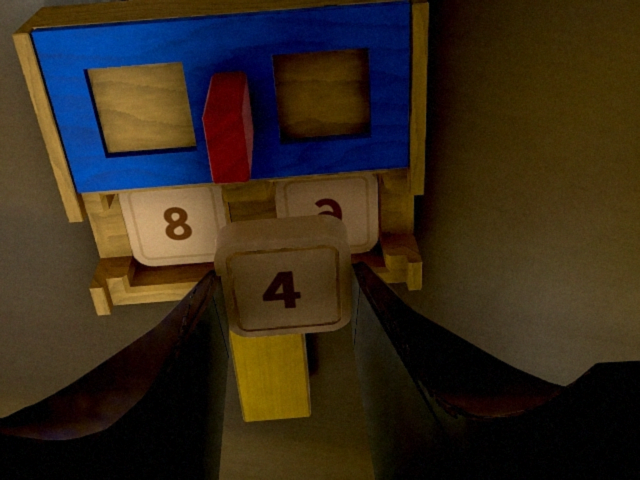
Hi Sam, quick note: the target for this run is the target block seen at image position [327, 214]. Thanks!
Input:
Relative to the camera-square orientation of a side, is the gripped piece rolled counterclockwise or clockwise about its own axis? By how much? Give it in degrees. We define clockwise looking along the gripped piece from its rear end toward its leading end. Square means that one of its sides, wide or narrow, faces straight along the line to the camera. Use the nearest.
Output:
Counterclockwise, 3°

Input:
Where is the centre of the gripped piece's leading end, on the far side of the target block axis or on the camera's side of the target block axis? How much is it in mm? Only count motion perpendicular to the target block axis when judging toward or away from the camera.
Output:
Camera's side, 11.0 mm

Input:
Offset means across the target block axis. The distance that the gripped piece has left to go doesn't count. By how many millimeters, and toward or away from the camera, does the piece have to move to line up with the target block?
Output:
11.0 mm away from the camera.

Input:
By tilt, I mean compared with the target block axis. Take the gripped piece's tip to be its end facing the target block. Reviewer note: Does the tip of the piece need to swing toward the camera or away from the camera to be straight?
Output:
The tip needs to swing 6° away from the camera.

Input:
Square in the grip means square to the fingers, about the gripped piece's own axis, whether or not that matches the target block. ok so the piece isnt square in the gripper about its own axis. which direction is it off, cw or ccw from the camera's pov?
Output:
ccw

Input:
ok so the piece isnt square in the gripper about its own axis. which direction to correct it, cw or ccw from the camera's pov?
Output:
cw
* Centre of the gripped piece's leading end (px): [285, 267]
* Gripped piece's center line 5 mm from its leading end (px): [285, 282]
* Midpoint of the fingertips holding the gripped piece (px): [284, 260]
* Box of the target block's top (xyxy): [271, 165, 379, 261]
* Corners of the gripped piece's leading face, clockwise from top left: [211, 222], [346, 210], [350, 307], [230, 317]
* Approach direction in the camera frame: [-0.05, -0.55, 0.84]
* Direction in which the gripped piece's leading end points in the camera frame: [-0.06, -0.63, 0.78]
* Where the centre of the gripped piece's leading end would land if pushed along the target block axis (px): [283, 182]
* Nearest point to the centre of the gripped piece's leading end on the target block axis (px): [338, 302]
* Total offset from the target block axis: 15.8 mm
